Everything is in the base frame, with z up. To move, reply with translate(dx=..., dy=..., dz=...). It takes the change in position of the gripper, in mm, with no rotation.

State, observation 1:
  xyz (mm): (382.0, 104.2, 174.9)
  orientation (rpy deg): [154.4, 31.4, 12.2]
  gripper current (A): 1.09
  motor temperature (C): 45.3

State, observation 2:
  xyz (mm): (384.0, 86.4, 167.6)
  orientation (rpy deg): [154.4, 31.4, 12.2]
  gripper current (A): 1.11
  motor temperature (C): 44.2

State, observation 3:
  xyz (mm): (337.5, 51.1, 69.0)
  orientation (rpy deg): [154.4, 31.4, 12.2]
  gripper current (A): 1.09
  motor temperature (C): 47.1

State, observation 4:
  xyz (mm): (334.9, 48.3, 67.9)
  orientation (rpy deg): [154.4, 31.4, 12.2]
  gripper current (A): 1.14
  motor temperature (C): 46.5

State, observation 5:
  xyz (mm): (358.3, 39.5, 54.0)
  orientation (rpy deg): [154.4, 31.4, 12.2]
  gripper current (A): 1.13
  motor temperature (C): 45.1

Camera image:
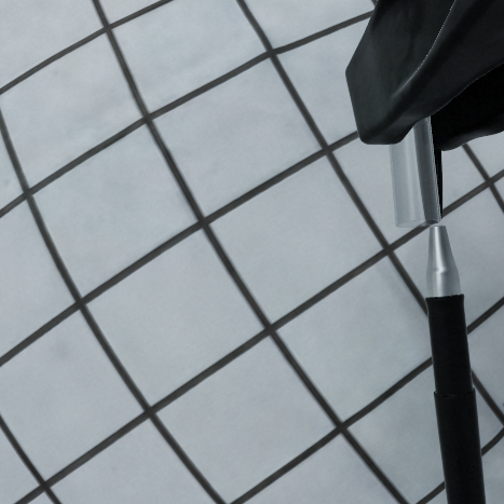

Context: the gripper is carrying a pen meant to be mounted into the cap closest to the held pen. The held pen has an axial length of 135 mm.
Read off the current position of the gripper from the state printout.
(358.3, 39.5, 54.0)
